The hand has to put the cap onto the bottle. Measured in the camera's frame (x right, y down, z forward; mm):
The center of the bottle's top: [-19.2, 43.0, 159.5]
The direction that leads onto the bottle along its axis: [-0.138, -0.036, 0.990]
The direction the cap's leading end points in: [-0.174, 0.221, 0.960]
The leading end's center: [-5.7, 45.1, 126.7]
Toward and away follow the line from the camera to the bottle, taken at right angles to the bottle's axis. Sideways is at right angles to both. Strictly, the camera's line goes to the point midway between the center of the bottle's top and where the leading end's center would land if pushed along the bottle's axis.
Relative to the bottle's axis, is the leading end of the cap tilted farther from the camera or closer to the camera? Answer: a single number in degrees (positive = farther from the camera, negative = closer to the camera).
14
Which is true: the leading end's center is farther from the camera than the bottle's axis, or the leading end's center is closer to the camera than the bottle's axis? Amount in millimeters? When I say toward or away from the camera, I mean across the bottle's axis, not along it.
2.2 mm farther
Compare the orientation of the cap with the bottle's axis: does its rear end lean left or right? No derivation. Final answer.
right
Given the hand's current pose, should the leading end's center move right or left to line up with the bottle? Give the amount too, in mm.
8.6 mm left
